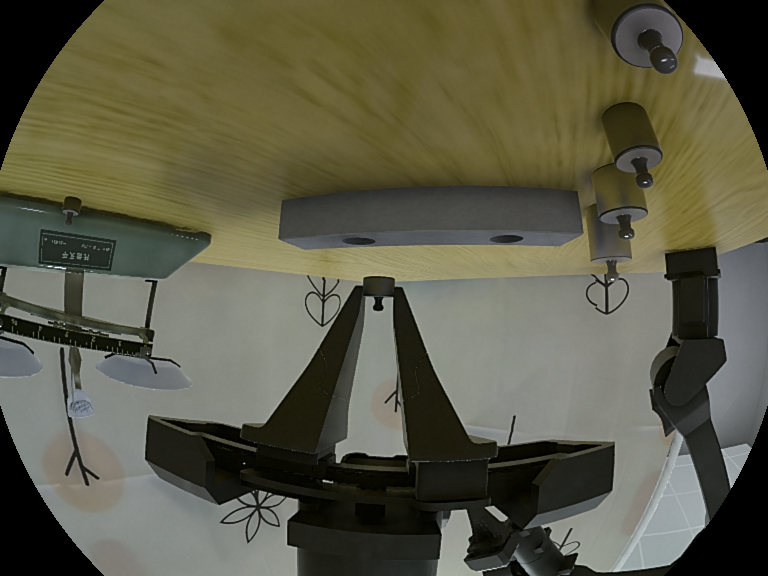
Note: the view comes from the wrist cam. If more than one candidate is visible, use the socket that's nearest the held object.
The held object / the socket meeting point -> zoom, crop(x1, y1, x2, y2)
crop(310, 220, 440, 350)
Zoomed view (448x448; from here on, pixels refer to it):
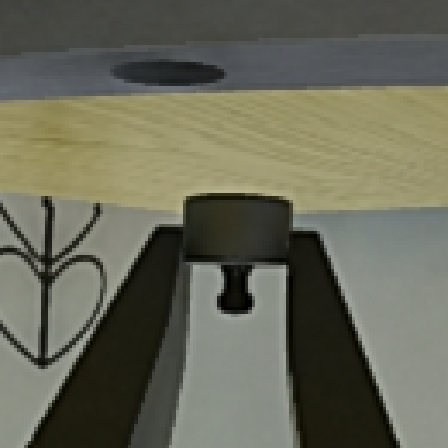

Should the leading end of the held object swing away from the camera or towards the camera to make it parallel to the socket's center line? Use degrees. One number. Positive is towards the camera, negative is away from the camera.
+2

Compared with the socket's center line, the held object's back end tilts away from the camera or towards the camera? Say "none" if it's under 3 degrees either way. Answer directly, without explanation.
none

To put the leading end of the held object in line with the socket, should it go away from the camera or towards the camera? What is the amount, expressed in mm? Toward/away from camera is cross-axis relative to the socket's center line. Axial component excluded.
Towards, 1.4 mm

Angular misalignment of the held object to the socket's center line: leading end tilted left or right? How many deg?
Right, 1 degree

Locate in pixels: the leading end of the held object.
[238, 199]

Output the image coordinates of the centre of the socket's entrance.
[168, 73]

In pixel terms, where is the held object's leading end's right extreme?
[293, 201]

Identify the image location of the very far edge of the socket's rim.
[170, 86]

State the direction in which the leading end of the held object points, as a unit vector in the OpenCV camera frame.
[0.03, -1.00, 0.09]

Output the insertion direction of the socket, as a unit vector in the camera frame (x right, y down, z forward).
[0.01, -1.00, 0.06]

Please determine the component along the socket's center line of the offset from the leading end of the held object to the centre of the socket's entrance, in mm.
16.4 mm

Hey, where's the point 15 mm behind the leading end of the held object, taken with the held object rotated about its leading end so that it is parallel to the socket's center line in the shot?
[237, 313]

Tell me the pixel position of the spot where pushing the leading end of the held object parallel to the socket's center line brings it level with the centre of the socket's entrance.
[240, 77]
